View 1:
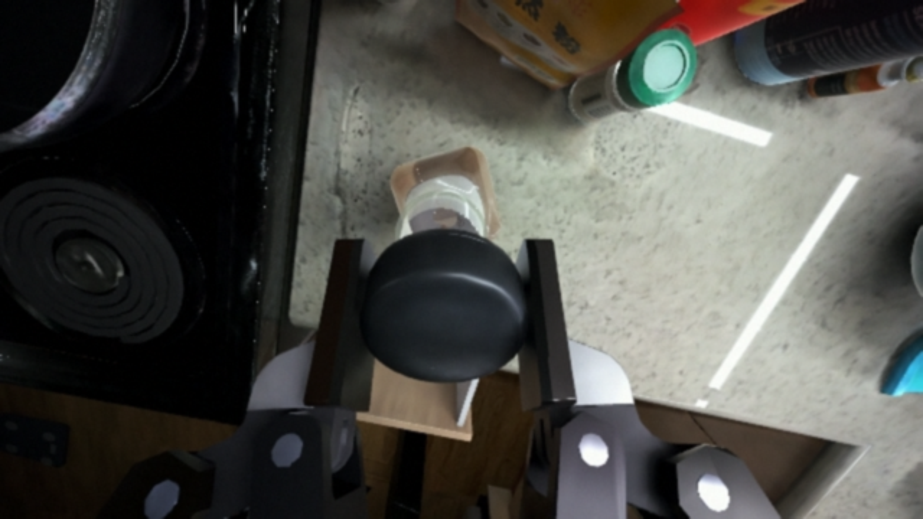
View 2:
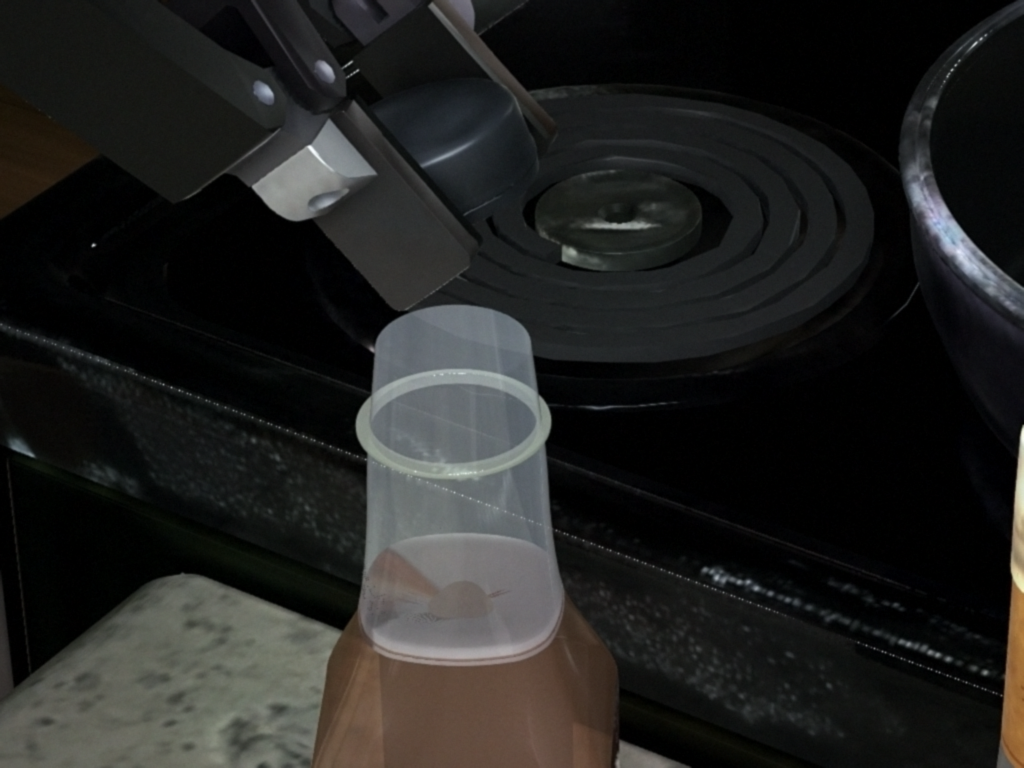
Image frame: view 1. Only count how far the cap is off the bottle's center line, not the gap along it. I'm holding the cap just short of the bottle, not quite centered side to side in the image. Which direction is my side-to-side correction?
Leftward.
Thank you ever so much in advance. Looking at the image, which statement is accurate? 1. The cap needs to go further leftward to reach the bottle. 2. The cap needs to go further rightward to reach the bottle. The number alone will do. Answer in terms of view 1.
1
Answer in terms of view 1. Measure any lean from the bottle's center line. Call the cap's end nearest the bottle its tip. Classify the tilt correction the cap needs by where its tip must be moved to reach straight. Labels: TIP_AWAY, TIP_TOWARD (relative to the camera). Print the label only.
TIP_AWAY
